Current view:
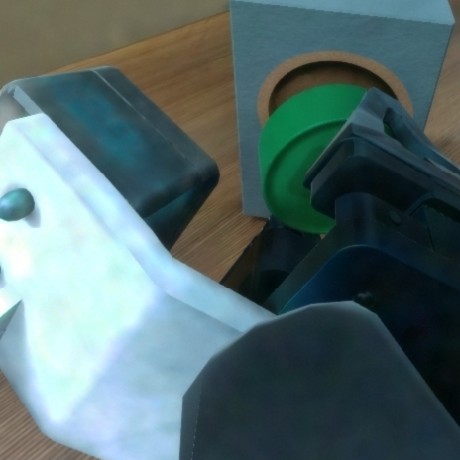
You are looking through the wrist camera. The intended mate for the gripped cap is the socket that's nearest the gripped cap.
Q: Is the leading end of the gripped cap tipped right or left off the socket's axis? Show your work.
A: Leading end at x=329, y=144
10 mm back along its center line: x=333, y=159
If it were straight, that would be at x=327, y=160
The difference has a component of 6.2 px right
At about 2.22 px/mm, that's 6.2 / 2.22 = 2.8 mm
Its back end leans asin(2.8 / 10) = 16° that way, so its leading end points left
Answer: Left
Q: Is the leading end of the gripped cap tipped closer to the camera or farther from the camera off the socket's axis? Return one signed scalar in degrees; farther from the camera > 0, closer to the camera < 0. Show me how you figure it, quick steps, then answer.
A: Leading end at x=329, y=144
10 mm back along its center line: x=333, y=159
If it were straight, that would be at x=327, y=160
The difference has a component of 1.6 px closer to the camera
At about 1.56 px/mm, that's 1.6 / 1.56 = 1.0 mm
Its back end leans asin(1.0 / 10) = 6° that way, so its leading end points farther from the camera
Answer: 6
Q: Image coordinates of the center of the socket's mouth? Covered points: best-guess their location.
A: x=333, y=117
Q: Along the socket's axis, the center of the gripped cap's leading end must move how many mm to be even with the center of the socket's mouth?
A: 19.7 mm
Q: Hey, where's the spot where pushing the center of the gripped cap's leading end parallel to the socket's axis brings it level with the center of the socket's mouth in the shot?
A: x=333, y=117
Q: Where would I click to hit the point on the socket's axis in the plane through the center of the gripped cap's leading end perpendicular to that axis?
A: x=329, y=144
